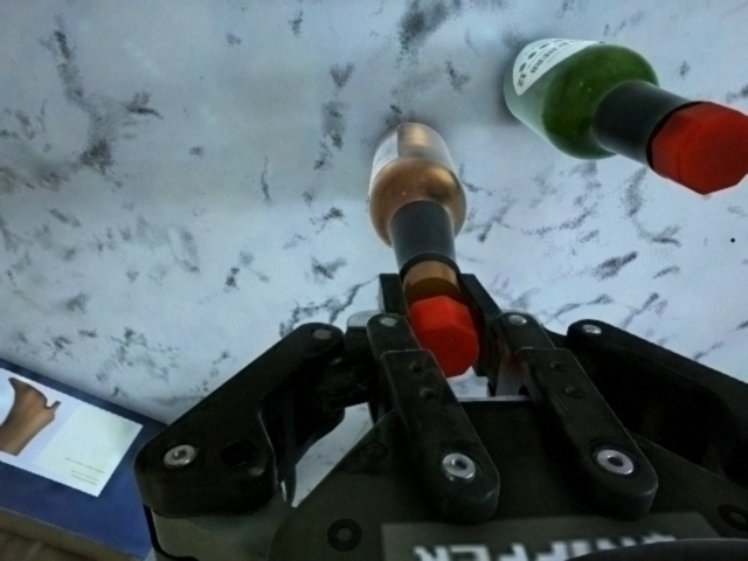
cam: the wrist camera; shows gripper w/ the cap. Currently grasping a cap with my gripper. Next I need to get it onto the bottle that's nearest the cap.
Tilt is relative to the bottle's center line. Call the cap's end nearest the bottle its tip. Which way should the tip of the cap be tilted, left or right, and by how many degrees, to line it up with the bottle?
Right, 6 degrees
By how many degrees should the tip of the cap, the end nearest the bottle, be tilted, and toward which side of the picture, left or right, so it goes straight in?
6° to the right
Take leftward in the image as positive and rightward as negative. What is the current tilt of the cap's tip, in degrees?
6°
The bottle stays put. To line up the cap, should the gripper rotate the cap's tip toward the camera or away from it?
Rotate the tip 3° away from the camera.
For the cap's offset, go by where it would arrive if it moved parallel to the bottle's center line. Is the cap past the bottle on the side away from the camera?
Yes
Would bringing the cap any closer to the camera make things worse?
No
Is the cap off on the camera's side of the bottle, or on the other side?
the other side
